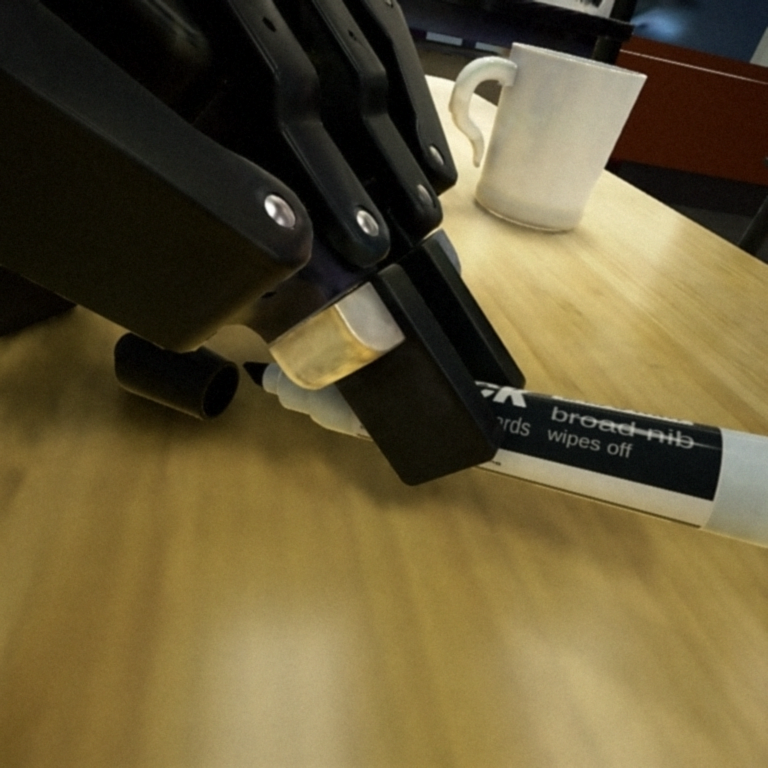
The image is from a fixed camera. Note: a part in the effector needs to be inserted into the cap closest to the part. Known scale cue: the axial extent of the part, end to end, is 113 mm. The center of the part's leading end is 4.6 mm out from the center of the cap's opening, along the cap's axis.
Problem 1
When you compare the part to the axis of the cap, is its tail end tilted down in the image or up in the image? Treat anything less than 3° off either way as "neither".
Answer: Up
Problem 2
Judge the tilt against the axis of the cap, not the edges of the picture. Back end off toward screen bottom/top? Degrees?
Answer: Toward screen top, 9.4°
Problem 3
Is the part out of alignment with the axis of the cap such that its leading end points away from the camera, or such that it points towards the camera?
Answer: Away
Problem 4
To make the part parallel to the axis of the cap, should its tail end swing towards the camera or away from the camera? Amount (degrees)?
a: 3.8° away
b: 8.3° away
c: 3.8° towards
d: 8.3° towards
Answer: b
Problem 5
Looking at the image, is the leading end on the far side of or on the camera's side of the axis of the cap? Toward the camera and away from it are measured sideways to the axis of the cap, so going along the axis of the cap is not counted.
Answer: Camera's side
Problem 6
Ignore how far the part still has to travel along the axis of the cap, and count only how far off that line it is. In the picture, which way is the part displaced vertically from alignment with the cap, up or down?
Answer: Up
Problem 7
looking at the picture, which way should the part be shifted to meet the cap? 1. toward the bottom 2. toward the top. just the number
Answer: 1
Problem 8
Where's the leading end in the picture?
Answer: (245, 368)
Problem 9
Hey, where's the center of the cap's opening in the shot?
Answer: (220, 391)
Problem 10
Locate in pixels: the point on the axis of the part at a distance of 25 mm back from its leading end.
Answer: (340, 390)
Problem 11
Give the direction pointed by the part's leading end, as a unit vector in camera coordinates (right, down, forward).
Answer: [-0.92, -0.20, 0.35]
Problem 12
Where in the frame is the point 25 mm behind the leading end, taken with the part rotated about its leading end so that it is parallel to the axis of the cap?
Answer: (339, 410)
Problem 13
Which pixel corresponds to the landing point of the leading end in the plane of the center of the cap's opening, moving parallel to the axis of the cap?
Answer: (229, 361)
